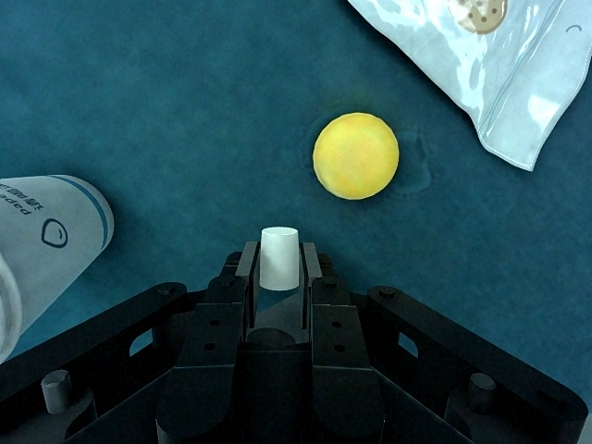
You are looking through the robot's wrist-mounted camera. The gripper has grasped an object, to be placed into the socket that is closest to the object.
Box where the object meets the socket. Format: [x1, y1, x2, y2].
[190, 240, 370, 420]
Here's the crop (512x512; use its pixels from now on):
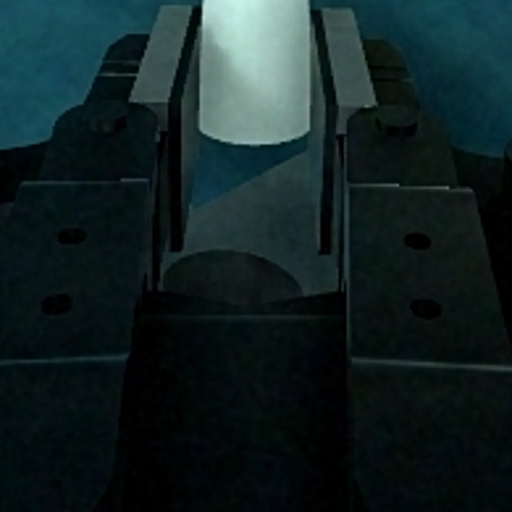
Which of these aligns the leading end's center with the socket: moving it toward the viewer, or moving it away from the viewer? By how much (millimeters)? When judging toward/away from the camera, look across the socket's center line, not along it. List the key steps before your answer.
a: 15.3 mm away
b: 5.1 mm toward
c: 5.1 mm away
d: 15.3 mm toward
Leading end at x=254, y=122, socket at x=232, y=294
Gap along the axis ≈ 21.2 mm
Pushed straight in, it lands at x=234, y=236
Its miss has a component of 57.7 px away from the viewer
Scale that way ≈ 3.78 px/mm
Offset = 57.7 / 3.78 = 15.3 mm
Final answer: d
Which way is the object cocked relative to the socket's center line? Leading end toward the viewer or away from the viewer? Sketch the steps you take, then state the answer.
If it were straight, the object would be seen about 63° from end-on
It's seen about 69° from end-on
Its back end leans 69 - 63 = 6° away from the viewer, so its leading end points toward the viewer
Final answer: Toward
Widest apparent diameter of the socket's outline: 149 px
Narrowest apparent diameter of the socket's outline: 94 px
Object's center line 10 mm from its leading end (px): x=255, y=63
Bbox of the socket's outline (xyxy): [158, 250, 305, 345]
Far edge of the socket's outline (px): x=240, y=251
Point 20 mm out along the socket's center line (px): x=253, y=178
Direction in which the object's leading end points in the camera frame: [-0.02, 0.98, 0.19]
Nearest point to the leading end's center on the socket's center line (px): x=254, y=171
